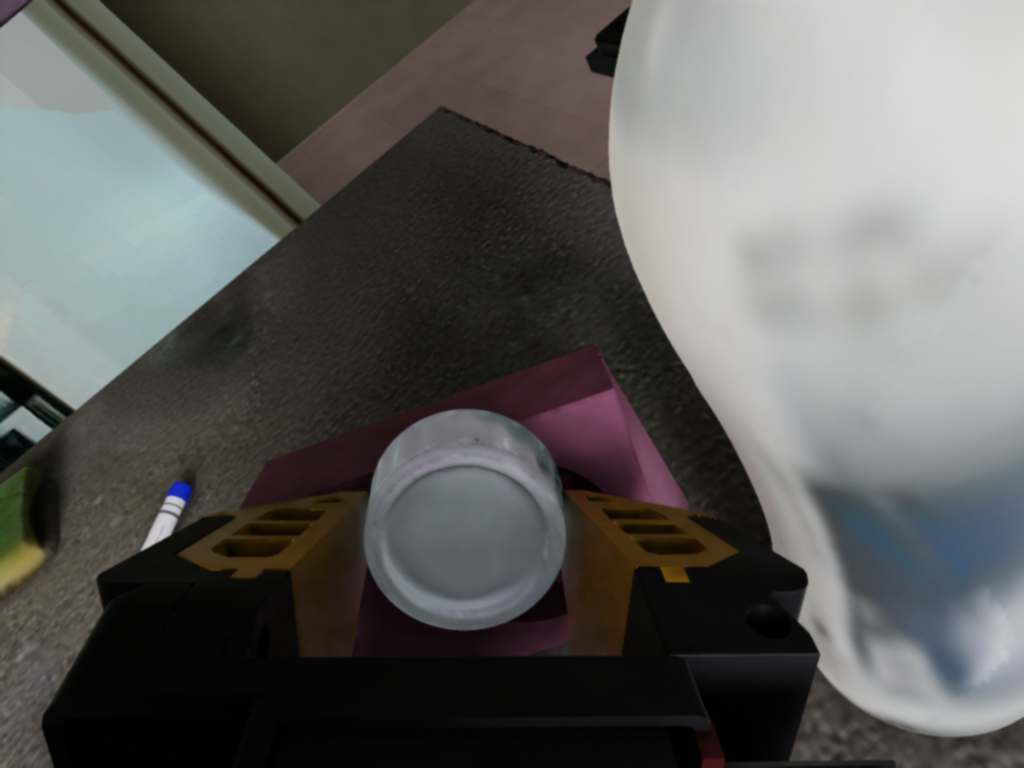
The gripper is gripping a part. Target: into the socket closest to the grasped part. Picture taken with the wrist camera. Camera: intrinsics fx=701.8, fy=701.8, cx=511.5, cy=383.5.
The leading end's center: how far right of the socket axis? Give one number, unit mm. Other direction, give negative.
-14.5
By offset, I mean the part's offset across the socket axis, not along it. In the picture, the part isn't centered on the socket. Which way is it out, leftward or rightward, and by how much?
Leftward, 14.5 mm
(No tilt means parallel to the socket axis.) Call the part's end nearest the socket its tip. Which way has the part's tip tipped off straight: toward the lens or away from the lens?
Away from the lens, by 8.0°.
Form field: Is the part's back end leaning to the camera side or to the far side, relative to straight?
The back end leans 8.0° to the camera side.
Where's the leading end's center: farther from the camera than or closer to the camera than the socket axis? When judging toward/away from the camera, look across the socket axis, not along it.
closer
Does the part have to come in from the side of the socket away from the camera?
No
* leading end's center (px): (467,499)
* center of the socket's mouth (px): (526,546)
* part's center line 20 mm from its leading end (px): (465,537)
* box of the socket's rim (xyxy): [431, 463, 621, 621]
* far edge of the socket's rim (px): (528,622)
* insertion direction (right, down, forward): [-0.04, -0.39, 0.92]
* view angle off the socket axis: 36.0°
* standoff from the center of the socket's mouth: 6.8 mm
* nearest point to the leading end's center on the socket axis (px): (528,562)
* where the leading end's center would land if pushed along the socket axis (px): (467,484)
